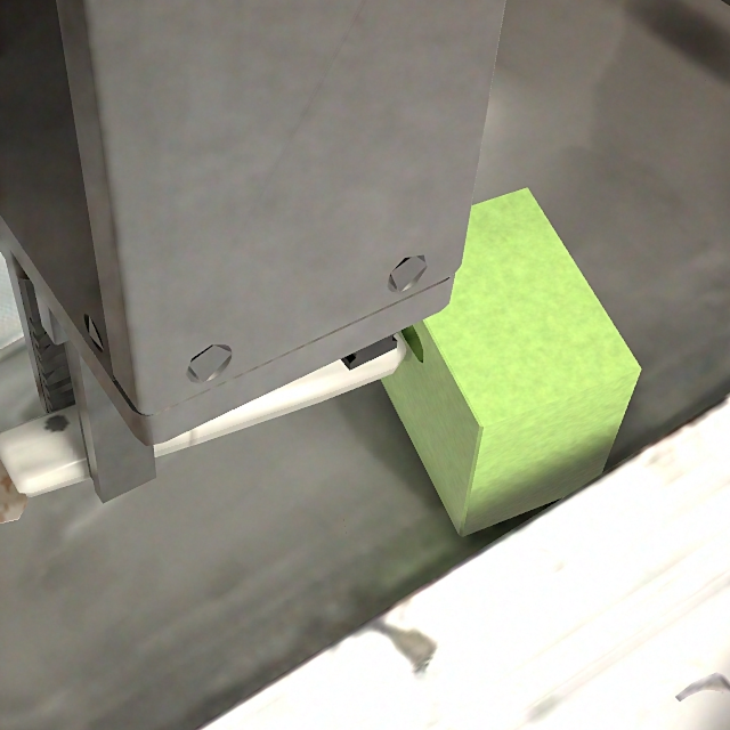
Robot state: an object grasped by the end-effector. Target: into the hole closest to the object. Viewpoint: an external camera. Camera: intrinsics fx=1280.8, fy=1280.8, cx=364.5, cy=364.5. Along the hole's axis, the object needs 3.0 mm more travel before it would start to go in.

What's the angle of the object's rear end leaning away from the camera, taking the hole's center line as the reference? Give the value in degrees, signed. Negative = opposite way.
-15
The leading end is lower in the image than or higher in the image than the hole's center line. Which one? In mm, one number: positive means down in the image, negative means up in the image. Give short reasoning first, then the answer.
Leading end at x=393, y=333, hole at x=405, y=325
Gap along the axis ≈ 3.0 mm
Pushed straight in, it lands at x=404, y=329
Its miss has a component of 3.2 px down in the image
Scale that way ≈ 4.16 px/mm
Offset = 3.2 / 4.16 = 0.8 mm
Answer: 0.8
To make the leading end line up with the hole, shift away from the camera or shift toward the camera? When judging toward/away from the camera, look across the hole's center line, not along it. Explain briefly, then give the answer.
Leading end at x=393, y=333, hole at x=405, y=325
Gap along the axis ≈ 3.0 mm
Pushed straight in, it lands at x=404, y=329
Its miss has a component of 2.0 px away from the camera
Scale that way ≈ 1.08 px/mm
Offset = 2.0 / 1.08 = 1.9 mm
Answer: toward
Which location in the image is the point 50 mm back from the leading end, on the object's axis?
x=208, y=395
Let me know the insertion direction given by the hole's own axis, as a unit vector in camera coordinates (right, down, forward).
[0.92, -0.32, 0.22]
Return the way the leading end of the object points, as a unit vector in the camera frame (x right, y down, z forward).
[0.83, -0.29, 0.47]
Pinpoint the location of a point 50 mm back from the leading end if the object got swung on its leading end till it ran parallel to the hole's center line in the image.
x=196, y=401
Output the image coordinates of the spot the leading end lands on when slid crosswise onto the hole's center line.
x=394, y=329
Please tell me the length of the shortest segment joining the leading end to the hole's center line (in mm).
2.0 mm
